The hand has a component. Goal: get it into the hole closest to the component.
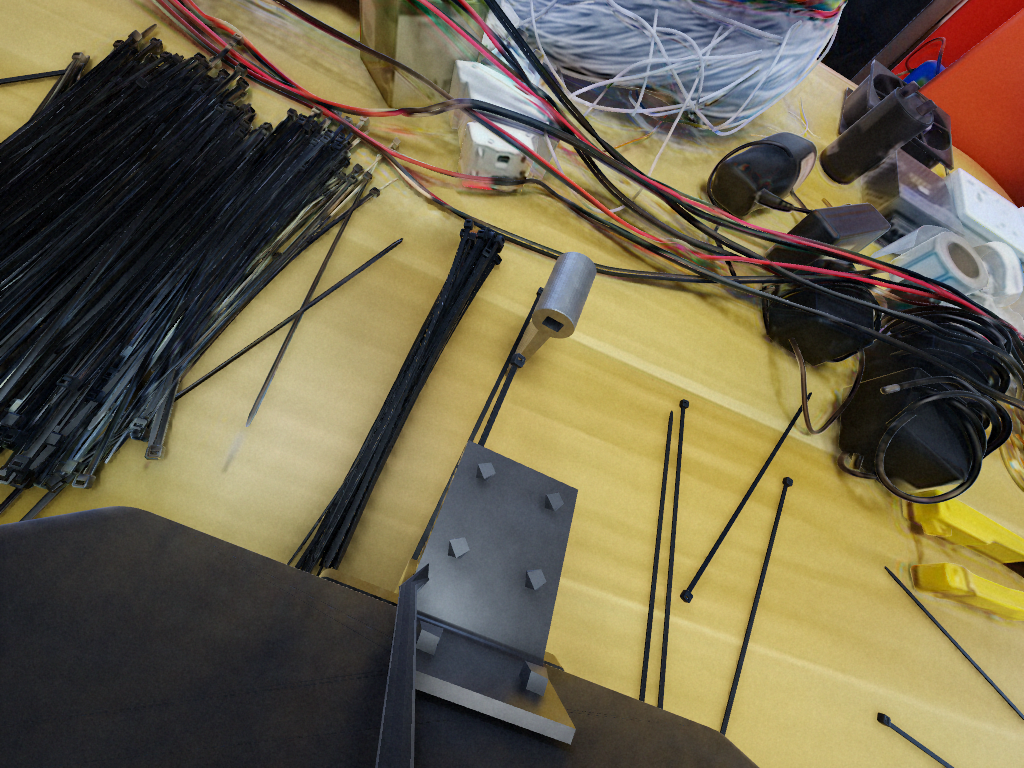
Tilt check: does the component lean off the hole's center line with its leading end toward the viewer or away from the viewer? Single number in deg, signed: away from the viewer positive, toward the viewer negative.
-8
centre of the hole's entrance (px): (552, 324)
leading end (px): (520, 355)

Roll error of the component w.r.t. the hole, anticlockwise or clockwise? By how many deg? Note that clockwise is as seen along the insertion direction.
Hard to tell from this view: somewhere between 33 degrees clockwise and 2 degrees anticlockwise. I'd look again from closer, or from another side.
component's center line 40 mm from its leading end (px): (484, 438)
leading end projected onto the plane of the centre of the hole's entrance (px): (535, 320)
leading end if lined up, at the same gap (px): (537, 360)

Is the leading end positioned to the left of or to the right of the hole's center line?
left

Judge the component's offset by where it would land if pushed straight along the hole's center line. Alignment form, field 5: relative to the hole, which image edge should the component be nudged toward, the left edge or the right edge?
Right edge

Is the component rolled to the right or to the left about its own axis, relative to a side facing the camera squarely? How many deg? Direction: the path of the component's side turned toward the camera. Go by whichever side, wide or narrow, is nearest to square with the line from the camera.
Unclear from this view: somewhere between 21 degrees right and 56 degrees right. I'd look again from closer, or from another side.

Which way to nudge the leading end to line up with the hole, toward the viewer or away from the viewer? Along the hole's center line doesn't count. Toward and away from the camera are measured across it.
toward

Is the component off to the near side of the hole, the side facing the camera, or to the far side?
far
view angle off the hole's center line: 54 degrees
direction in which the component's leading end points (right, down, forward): [0.37, -0.87, 0.32]
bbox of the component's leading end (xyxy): [513, 352, 526, 359]
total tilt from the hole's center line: 8 degrees
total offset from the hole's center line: 8.3 mm
